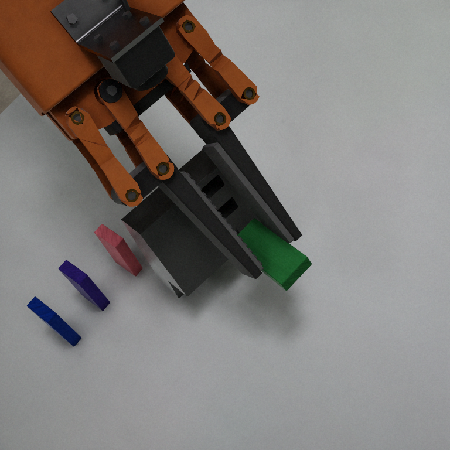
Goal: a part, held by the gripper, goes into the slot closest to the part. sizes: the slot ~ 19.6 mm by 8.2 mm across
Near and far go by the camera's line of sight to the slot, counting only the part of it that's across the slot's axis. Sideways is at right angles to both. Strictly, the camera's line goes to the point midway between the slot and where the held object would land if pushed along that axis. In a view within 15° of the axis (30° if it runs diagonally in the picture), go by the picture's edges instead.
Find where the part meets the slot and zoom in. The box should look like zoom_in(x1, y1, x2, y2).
zoom_in(160, 150, 320, 310)
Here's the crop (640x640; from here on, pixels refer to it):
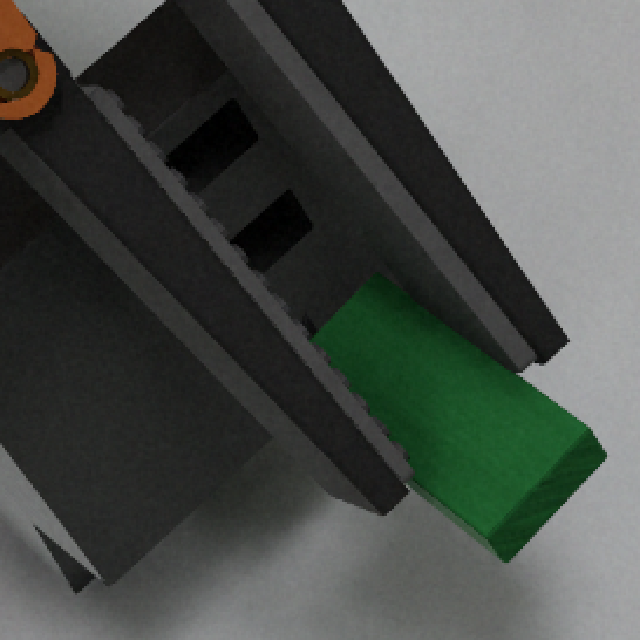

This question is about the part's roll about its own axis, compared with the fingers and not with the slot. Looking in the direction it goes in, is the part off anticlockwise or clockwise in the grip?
anticlockwise

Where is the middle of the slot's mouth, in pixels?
[252, 252]

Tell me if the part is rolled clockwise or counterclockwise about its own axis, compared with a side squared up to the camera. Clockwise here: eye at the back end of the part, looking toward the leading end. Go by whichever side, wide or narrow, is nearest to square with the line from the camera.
Clockwise

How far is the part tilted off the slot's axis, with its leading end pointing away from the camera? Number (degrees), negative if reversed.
-10.2

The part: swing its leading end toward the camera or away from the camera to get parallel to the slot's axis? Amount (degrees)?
Away, 10.2°

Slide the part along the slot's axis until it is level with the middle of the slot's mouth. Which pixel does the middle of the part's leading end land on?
[232, 269]

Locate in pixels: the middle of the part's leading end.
[337, 334]

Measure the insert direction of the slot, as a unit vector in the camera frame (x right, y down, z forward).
[-0.53, -0.33, 0.78]

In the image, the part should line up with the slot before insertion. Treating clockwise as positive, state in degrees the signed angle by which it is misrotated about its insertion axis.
-6.2°

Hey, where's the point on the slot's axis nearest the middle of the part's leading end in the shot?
[357, 316]

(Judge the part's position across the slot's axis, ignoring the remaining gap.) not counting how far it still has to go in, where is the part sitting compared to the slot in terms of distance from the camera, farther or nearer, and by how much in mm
nearer, 1.4 mm

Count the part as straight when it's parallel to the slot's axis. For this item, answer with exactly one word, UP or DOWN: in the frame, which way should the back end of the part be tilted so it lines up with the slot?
UP

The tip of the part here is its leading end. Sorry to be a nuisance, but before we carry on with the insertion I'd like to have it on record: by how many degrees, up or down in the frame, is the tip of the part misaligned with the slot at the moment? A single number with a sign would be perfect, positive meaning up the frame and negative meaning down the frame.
+4.7°

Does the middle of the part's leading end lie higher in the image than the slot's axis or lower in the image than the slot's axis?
Lower

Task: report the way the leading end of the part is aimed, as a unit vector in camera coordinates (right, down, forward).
[-0.60, -0.47, 0.65]
